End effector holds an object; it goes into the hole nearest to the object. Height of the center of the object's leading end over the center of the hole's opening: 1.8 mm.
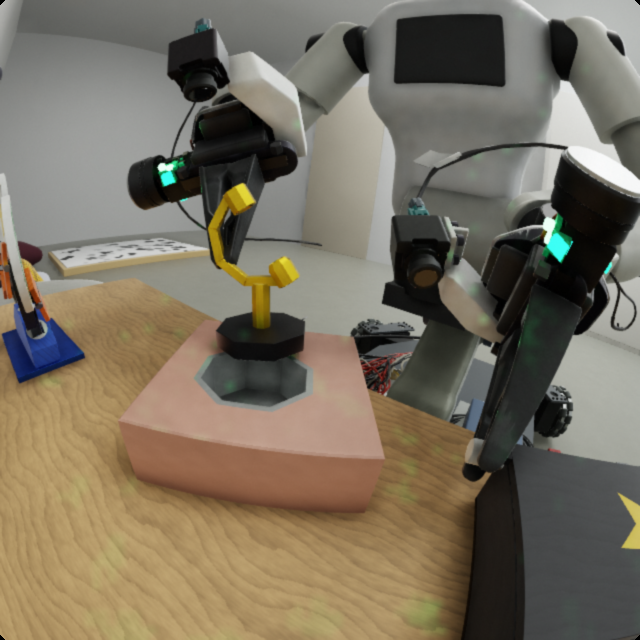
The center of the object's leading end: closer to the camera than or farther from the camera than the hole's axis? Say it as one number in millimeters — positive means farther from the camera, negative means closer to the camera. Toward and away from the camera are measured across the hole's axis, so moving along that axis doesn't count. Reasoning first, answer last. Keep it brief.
Bottom at (262, 342), hole at (255, 374)
Gap along the axis ≈ 1.8 mm
Pushed straight in, it lands at (262, 345)
Its miss has a component of 28.6 px farther from the camera
Scale that way ≈ 0.94 px/mm
Offset = 28.6 / 0.94 = 30.4 mm
So: 30.4

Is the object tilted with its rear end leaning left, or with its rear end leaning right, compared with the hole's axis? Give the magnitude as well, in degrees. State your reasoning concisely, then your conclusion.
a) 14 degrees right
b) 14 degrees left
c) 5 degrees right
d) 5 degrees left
Bottom at (262, 342)
50 mm back along its center line: (260, 250)
If it were straight, that would be at (268, 251)
The difference has a component of 8.0 px left
At about 1.99 px/mm, that's 8.0 / 1.99 = 4.0 mm
Its rear end leans asin(4.0 / 50) = 5° that way, so its bottom points right
So: d

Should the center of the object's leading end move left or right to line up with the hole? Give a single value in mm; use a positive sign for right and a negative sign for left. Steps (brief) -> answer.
Bottom at (262, 342), hole at (255, 374)
Gap along the axis ≈ 1.8 mm
Pushed straight in, it lands at (262, 345)
Its miss has a component of 5.0 px right
Scale that way ≈ 1.97 px/mm
Offset = 5.0 / 1.97 = 2.5 mm
So: -2.5

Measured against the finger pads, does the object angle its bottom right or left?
Left

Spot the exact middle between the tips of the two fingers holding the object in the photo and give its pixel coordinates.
(219, 258)

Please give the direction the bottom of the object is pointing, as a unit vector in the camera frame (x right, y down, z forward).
[-0.04, 0.94, 0.34]
